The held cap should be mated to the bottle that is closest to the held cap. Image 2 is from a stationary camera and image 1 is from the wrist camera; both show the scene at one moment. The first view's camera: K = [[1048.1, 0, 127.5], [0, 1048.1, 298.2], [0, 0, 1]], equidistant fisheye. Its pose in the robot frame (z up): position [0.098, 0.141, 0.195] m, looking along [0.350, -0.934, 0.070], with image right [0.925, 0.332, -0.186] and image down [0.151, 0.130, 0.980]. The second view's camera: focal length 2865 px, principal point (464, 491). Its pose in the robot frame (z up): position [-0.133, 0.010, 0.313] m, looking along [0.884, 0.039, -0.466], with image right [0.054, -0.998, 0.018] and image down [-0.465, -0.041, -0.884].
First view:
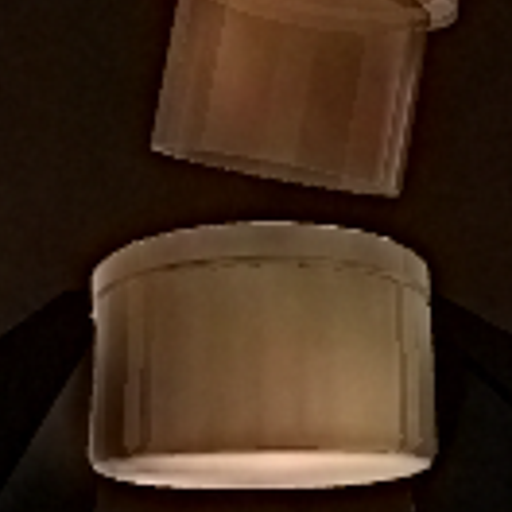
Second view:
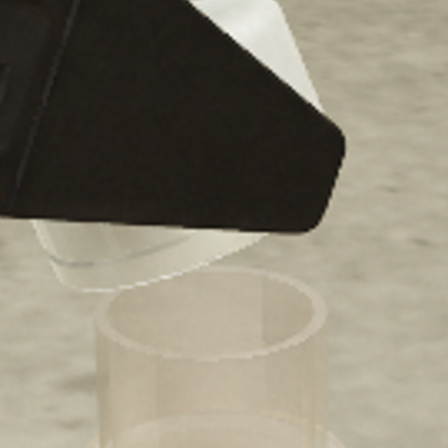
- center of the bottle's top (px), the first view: (275, 171)
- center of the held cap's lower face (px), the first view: (260, 277)
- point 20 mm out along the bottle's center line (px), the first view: (236, 372)
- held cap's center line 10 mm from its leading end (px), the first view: (261, 379)
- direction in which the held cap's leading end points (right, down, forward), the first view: [0.02, -0.96, 0.27]
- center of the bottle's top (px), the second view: (210, 310)
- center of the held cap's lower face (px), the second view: (201, 219)
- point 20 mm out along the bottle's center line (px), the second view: (206, 134)
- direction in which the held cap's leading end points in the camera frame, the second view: [0.35, 0.85, 0.39]
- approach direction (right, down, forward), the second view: [-0.02, 0.88, 0.47]
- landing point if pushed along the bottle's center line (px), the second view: (203, 309)
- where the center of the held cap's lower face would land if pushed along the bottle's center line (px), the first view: (280, 172)

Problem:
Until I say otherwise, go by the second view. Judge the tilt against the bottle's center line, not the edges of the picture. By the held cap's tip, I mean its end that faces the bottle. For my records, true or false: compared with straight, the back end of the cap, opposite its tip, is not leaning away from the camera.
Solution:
False

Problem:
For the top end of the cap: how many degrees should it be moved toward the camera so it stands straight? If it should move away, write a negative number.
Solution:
+5°

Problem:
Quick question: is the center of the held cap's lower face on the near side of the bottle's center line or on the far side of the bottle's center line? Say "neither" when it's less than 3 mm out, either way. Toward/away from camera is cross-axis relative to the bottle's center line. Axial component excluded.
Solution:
neither

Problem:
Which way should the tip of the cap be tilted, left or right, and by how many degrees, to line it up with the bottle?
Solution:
Left, 21 degrees

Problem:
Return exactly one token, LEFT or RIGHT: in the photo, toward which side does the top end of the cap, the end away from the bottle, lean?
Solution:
LEFT

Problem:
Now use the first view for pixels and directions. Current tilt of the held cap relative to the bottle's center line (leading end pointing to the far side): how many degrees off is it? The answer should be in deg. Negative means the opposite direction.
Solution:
+19

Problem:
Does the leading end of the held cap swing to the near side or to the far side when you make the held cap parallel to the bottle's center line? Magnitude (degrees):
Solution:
near side, 19 degrees
